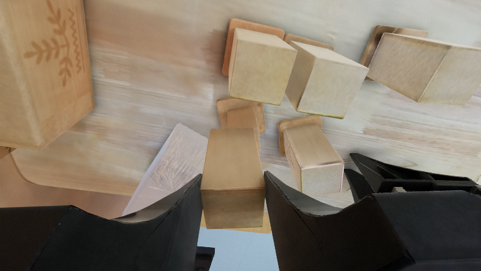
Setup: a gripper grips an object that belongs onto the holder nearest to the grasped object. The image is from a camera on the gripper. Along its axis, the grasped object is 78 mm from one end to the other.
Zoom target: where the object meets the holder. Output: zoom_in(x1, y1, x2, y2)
zoom_in(160, 80, 320, 240)
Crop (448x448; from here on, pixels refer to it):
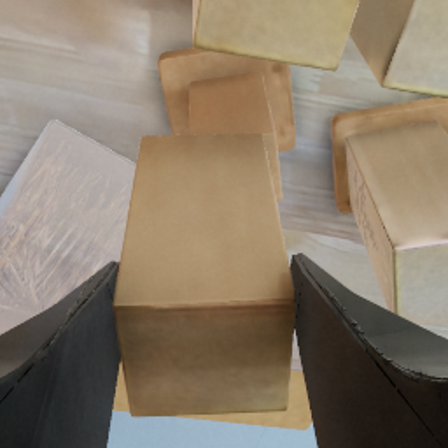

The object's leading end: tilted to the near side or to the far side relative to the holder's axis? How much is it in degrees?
1° to the far side

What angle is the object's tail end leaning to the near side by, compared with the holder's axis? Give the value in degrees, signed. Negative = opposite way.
1

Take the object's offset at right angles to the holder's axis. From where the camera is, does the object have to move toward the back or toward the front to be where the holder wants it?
front

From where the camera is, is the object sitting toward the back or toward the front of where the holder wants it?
back

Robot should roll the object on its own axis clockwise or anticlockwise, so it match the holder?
anticlockwise

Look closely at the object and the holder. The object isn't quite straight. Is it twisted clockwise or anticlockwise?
clockwise

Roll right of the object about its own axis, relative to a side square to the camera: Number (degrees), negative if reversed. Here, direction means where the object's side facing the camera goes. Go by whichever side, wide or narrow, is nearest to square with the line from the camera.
-1

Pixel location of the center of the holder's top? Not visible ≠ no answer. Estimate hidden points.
(237, 174)

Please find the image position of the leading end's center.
(203, 185)

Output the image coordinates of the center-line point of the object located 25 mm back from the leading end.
(204, 228)

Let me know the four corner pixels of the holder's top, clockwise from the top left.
(187, 144), (276, 131), (283, 201), (201, 213)

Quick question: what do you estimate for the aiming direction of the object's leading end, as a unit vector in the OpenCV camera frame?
[-0.05, -0.52, 0.85]

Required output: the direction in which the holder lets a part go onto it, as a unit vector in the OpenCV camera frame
[-0.04, -0.54, 0.84]

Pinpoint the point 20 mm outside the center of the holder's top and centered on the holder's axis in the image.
(241, 208)

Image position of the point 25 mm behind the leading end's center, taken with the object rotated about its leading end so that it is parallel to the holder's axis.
(204, 230)

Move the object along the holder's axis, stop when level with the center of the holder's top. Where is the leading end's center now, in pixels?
(203, 179)

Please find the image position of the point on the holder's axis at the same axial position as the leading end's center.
(237, 179)
